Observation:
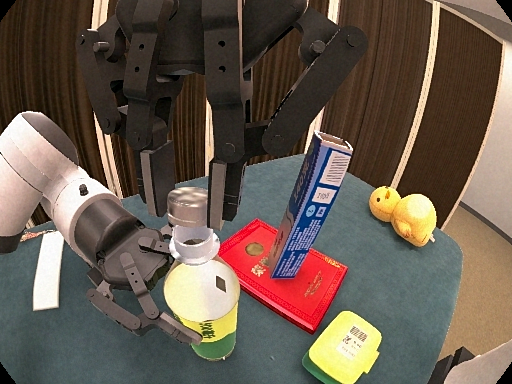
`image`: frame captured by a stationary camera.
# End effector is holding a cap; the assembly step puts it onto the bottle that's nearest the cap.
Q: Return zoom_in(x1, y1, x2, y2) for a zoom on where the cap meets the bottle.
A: zoom_in(150, 170, 250, 270)
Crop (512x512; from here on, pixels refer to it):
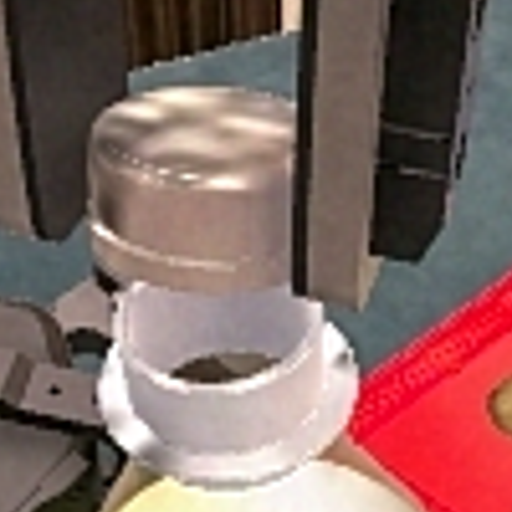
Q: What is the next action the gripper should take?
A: Tilt the cap's back end 6° left and 11° closer to the camera, pivoting on its bottom. Shift the cap 2.5 mm closer to the camera. Then guide it straight on.
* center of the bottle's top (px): (217, 313)
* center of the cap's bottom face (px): (211, 230)
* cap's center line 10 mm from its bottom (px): (214, 147)
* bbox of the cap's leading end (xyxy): [88, 177, 335, 295]
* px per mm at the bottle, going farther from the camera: 5.9
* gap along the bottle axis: 10.3 mm
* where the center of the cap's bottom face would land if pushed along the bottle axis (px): (219, 298)
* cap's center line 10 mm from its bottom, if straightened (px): (204, 156)
